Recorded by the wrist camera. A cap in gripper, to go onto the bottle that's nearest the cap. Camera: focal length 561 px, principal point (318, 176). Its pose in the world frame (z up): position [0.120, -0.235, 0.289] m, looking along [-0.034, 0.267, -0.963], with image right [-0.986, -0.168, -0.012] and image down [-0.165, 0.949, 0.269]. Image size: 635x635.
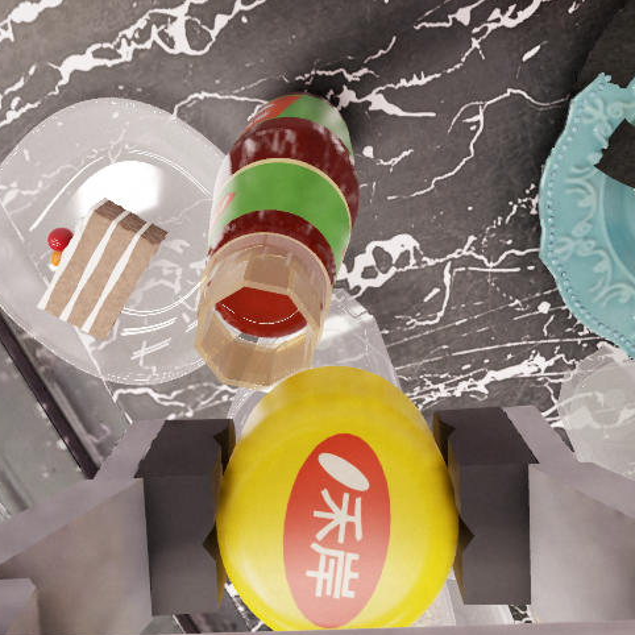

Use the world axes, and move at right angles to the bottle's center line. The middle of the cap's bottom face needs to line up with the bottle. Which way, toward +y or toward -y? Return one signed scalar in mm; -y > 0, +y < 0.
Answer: 2.5
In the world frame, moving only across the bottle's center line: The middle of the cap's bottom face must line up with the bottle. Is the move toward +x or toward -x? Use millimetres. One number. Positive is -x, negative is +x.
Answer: -16.1
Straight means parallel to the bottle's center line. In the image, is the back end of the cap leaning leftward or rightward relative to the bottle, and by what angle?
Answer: Leftward, 3°
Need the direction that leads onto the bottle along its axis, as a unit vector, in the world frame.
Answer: [0.00, 0.00, -1.00]
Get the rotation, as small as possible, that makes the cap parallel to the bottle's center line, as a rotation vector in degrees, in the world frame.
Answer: [-20, -4, 0]
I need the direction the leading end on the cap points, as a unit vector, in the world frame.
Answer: [-0.07, 0.34, -0.94]
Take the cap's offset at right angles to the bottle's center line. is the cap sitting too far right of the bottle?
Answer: yes
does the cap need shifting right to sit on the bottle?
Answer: no
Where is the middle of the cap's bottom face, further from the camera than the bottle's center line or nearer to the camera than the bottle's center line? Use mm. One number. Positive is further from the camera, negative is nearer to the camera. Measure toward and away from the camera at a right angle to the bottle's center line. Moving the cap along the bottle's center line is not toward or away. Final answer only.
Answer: 3.8
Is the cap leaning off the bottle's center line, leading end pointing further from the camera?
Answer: yes
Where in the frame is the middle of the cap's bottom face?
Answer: (336, 468)
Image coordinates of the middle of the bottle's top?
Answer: (256, 337)
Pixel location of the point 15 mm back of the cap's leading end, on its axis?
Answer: (337, 520)
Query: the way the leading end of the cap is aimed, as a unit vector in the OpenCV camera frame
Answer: [0.02, 0.08, 1.00]
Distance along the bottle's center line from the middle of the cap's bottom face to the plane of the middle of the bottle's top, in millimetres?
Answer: 28.1 mm
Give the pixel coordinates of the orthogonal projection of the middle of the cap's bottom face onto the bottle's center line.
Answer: (234, 439)
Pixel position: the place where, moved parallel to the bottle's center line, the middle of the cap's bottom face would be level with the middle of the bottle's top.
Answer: (333, 361)
